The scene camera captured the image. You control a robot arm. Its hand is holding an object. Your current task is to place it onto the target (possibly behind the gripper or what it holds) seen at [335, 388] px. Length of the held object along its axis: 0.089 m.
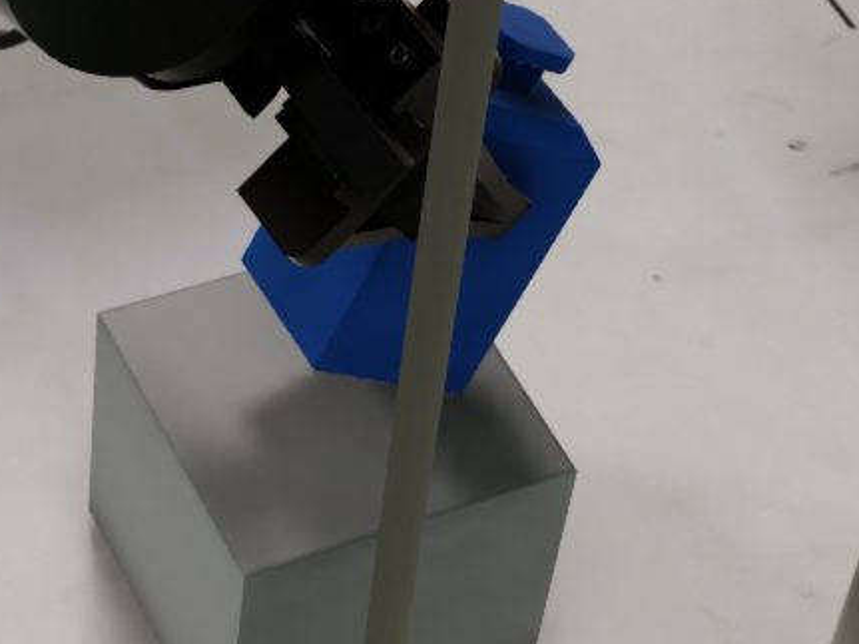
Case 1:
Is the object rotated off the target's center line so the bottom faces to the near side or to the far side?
Near side
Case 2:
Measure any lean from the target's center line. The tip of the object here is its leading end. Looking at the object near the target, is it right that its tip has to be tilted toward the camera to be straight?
No
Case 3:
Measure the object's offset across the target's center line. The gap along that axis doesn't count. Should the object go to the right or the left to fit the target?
It should go to the left.
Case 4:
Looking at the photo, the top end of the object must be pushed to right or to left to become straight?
left
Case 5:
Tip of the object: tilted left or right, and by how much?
Left by 20°
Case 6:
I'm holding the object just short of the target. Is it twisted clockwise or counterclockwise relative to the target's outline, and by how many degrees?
Clockwise, 4 degrees.
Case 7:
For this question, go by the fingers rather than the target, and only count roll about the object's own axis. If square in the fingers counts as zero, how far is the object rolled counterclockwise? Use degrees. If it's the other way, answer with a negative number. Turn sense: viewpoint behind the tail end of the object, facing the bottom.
-1
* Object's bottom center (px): x=350, y=328
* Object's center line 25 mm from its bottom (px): x=398, y=245
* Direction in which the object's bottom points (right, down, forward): [-0.48, 0.78, 0.41]
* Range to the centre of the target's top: 75.1 cm
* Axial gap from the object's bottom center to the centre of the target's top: 23 mm
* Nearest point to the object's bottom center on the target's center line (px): x=343, y=325
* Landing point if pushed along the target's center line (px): x=341, y=390
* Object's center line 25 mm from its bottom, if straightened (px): x=360, y=257
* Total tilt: 29°
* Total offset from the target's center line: 2 mm
